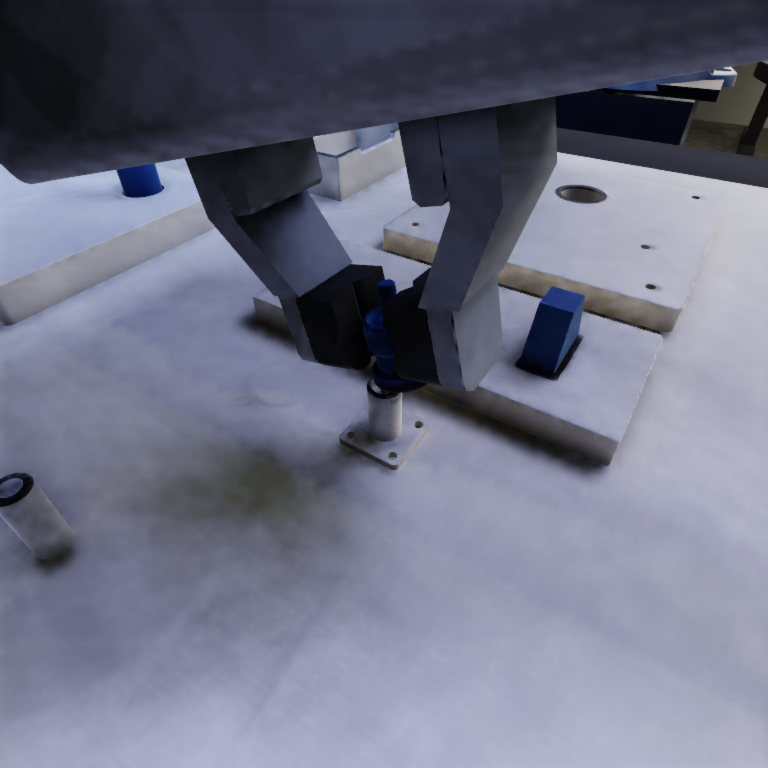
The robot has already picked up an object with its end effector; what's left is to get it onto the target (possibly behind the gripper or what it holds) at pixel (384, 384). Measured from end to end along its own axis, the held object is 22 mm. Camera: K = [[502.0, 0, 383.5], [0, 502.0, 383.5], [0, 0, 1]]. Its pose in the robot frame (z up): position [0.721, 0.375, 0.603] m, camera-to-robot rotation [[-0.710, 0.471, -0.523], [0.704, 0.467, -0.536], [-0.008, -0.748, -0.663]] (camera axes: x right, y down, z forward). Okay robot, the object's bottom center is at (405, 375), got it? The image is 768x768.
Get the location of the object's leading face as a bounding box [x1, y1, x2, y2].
[374, 358, 438, 393]
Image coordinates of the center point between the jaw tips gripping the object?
(399, 366)
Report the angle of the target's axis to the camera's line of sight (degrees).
48°
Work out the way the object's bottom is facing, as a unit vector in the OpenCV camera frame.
[0.21, 0.83, 0.52]
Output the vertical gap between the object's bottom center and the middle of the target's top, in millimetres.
6.4 mm
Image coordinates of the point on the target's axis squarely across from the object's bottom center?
(384, 363)
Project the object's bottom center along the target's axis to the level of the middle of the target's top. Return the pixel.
(405, 396)
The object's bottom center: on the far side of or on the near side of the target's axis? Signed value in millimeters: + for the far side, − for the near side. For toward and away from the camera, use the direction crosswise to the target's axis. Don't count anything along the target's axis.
-3.9
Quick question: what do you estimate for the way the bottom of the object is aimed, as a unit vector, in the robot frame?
[-0.03, 0.25, -0.97]
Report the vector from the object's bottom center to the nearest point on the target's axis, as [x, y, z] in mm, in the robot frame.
[0.5, -6.2, 0.0]
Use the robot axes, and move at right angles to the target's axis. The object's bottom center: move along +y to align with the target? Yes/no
No
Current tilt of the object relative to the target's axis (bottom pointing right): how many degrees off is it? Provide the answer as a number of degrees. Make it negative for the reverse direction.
12
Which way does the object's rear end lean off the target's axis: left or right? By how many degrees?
Left, 12°
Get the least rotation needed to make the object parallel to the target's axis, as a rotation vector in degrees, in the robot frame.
[-15, -2, 0]
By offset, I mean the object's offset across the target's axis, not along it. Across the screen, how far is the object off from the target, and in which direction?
4.8 mm to the right
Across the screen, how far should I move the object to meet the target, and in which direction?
4.8 mm to the left
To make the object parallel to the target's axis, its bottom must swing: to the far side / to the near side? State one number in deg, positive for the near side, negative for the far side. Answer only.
-9
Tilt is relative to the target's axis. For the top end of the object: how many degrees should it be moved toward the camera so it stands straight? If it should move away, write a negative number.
+9°
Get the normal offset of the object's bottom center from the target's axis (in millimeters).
6.2 mm
